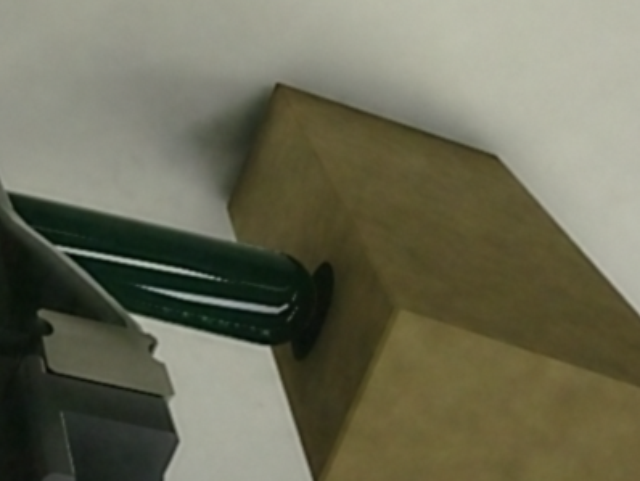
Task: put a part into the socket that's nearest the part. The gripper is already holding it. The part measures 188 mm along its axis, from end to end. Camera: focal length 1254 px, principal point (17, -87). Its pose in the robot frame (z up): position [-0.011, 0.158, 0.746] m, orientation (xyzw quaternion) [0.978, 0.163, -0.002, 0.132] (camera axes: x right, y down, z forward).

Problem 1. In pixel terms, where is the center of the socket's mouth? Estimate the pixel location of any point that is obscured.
(312, 311)

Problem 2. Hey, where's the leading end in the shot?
(308, 308)

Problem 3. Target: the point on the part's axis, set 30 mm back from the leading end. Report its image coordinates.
(124, 263)

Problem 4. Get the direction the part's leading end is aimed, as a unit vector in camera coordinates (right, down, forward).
[0.94, 0.28, 0.20]

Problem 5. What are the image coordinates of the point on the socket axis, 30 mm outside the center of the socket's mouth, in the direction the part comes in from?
(123, 249)

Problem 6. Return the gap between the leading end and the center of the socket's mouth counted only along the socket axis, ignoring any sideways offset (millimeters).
0.6 mm

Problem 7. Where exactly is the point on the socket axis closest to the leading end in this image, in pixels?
(308, 309)

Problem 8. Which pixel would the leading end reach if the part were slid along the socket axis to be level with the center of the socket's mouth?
(312, 309)

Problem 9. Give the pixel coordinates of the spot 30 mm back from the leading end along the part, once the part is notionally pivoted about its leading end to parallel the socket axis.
(120, 246)

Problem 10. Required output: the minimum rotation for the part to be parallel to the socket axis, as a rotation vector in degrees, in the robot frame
[0, -9, 0]

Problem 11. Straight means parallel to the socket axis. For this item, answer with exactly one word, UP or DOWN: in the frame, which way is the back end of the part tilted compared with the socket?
DOWN

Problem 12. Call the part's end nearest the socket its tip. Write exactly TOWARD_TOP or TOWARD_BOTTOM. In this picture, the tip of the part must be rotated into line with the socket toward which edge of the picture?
TOWARD_BOTTOM

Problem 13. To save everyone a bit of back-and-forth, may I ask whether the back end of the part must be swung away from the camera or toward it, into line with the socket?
Away

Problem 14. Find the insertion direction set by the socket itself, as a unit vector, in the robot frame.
[1.00, 0.00, 0.00]
